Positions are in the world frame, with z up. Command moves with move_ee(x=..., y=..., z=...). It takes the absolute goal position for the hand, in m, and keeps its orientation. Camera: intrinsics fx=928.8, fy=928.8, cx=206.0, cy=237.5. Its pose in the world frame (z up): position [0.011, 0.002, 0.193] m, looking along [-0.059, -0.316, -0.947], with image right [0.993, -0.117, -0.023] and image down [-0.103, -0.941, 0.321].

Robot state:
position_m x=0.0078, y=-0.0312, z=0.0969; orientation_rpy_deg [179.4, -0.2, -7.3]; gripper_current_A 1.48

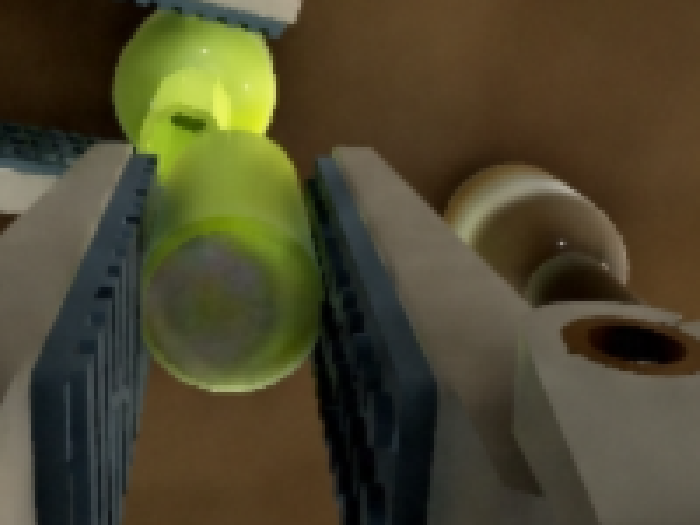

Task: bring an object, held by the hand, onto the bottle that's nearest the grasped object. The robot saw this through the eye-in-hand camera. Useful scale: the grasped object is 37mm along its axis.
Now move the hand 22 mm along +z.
move_ee(x=0.0078, y=-0.0312, z=0.1189)
